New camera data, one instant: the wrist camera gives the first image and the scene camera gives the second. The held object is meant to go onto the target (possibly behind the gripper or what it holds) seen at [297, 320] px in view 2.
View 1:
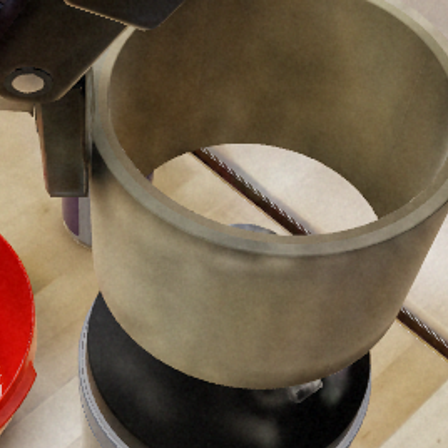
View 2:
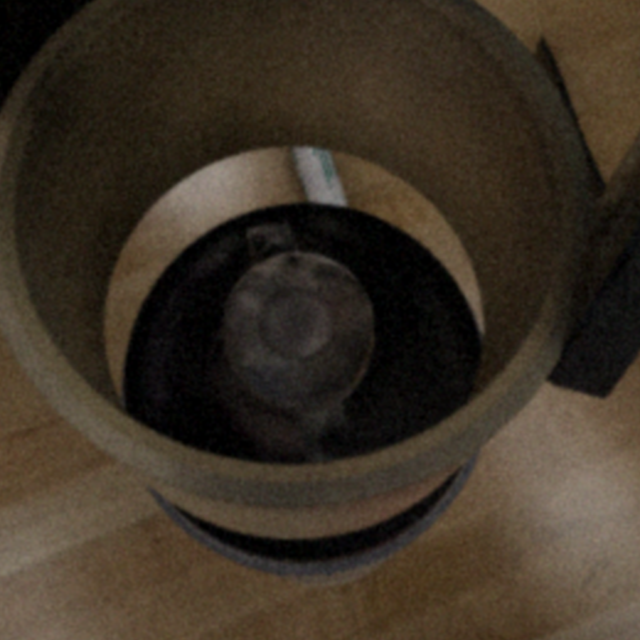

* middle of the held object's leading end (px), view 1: [249, 249]
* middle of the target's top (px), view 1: [247, 264]
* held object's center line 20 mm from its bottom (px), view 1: [260, 189]
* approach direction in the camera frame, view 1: [-0.02, 0.53, 0.85]
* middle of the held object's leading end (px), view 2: [295, 315]
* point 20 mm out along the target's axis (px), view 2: [290, 279]
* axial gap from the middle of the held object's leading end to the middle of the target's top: 4.8 mm
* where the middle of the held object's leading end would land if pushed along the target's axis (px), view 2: [297, 324]
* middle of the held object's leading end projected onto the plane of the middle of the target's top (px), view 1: [245, 262]
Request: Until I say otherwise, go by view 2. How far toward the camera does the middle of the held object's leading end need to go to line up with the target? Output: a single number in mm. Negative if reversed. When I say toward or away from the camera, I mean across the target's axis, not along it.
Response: -0.6
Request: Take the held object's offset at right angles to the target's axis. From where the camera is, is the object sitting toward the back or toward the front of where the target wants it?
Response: front
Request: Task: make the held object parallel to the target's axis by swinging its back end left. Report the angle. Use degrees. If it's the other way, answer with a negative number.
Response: 2.4
